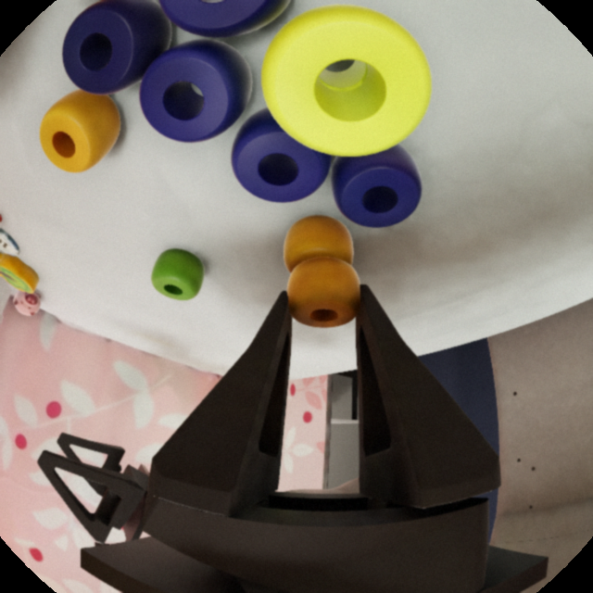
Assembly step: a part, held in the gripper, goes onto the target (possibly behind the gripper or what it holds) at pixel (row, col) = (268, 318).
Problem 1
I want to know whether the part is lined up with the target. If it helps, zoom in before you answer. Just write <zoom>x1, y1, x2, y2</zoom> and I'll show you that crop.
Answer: <zoom>270, 230, 410, 370</zoom>
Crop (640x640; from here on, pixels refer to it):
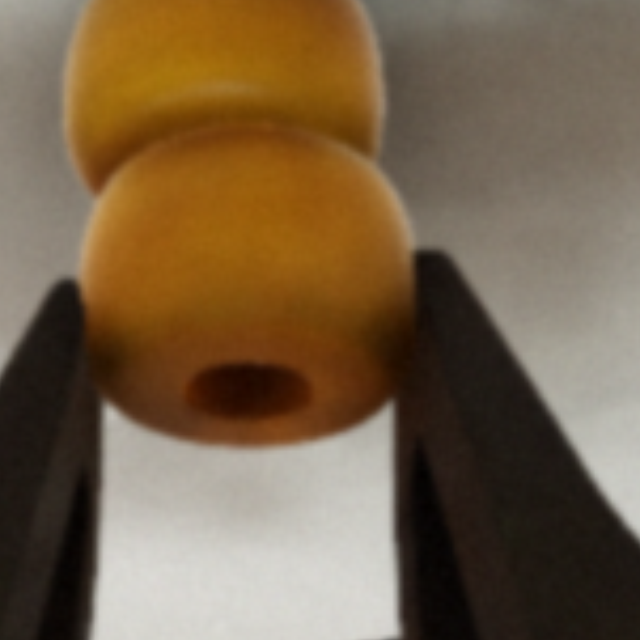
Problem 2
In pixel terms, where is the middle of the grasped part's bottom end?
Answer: (248, 203)
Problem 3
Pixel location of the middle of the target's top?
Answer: (221, 178)
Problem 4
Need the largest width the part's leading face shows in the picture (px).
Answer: 292
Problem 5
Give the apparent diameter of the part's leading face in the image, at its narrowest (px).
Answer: 167
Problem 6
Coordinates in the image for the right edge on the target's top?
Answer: (368, 182)
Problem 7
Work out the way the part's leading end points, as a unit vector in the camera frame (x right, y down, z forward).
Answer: [0.05, -0.87, 0.49]
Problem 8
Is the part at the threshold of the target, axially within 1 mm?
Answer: yes
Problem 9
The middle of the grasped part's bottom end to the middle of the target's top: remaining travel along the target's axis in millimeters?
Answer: 0 mm
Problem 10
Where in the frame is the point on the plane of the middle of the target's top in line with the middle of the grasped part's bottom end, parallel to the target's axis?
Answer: (248, 201)
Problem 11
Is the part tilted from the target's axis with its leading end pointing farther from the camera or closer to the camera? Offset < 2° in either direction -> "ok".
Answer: ok
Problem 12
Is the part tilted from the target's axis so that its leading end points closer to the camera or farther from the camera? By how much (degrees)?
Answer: 1° farther
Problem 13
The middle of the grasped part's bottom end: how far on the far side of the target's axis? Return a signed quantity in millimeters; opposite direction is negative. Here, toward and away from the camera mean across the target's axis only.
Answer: 3
